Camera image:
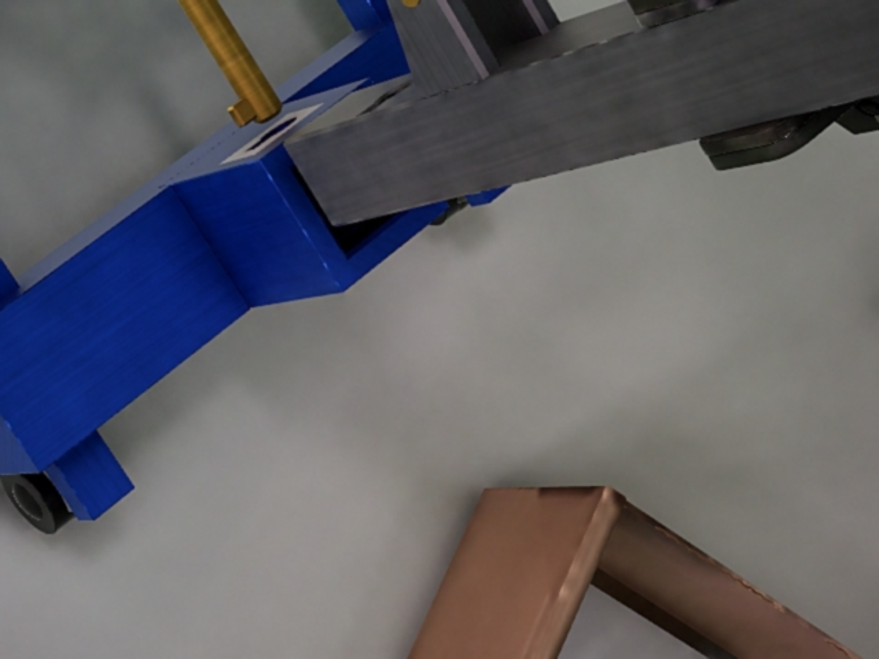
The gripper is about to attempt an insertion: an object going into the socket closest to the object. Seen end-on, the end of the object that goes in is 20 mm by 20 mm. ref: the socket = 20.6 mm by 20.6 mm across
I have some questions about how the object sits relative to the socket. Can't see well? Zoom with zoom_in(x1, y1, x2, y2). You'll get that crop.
zoom_in(70, 0, 570, 500)
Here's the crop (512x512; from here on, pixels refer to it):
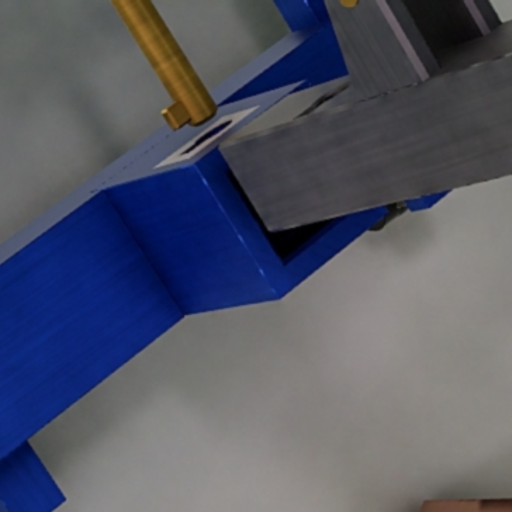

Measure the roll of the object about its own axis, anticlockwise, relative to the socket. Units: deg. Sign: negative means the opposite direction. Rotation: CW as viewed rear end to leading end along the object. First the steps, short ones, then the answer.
Across its leading end, its midline runs from x=251, y=119 to x=305, y=207
Matched to the socket, that would run from x=251, y=120 to x=305, y=207
So it's rolled about 1° clockwise
=> -1

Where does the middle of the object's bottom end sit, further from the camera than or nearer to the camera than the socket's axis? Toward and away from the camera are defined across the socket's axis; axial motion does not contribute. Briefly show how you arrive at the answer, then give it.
Leading end at x=278, y=163, socket at x=293, y=188
Gap along the axis ≈ 11.1 mm
Pushed straight in, it lands at x=250, y=171
Its miss has a component of 37.3 px nearer to the camera
Scale that way ≈ 4.38 px/mm
Offset = 37.3 / 4.38 = 8.5 mm
=> Nearer

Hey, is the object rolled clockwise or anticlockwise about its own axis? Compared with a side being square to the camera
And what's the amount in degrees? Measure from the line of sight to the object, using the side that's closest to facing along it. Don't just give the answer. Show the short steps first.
Across its leading end, its midline runs from x=251, y=119 to x=305, y=207
Square to the camera, that would run from x=264, y=113 to x=293, y=213
So it's rolled about 17° anticlockwise
=> 17° anticlockwise

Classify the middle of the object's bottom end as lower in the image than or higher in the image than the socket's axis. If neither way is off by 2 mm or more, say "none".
Higher

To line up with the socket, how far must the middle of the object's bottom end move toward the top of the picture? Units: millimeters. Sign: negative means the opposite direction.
-5.4

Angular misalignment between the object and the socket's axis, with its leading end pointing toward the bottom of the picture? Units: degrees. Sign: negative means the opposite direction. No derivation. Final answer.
1

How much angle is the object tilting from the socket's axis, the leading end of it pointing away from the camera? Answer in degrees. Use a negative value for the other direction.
-1
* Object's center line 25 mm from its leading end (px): x=345, y=144
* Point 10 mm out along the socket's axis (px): x=319, y=182
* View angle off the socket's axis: 31°
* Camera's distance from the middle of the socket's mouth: 52.0 cm
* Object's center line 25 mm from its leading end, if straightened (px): x=345, y=146
